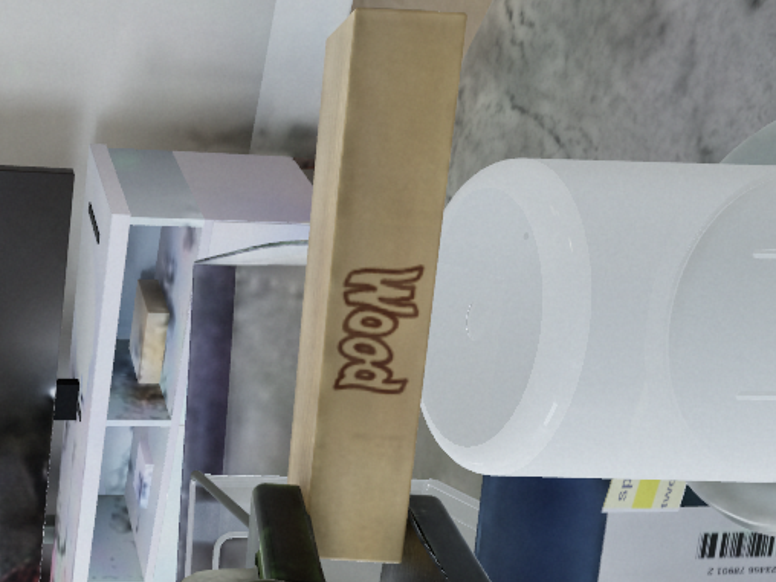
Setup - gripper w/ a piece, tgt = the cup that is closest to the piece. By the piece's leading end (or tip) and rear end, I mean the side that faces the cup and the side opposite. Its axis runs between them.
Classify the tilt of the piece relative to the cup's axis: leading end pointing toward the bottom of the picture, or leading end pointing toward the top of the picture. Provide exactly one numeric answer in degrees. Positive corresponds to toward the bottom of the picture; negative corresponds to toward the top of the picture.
1

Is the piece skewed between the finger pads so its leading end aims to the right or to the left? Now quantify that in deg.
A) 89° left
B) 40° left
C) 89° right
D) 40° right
C

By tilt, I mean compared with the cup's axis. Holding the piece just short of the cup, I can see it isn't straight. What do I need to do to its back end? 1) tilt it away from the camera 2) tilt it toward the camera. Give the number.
2

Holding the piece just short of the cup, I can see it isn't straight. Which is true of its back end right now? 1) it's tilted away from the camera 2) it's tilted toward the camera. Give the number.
1

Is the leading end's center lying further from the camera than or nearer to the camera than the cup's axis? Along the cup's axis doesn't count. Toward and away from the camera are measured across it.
further

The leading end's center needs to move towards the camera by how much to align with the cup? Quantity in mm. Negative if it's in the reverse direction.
7.0

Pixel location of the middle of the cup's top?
(470, 319)

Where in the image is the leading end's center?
(412, 300)

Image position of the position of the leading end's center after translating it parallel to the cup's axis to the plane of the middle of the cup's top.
(449, 301)

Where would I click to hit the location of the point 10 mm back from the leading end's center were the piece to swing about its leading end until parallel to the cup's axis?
(348, 297)
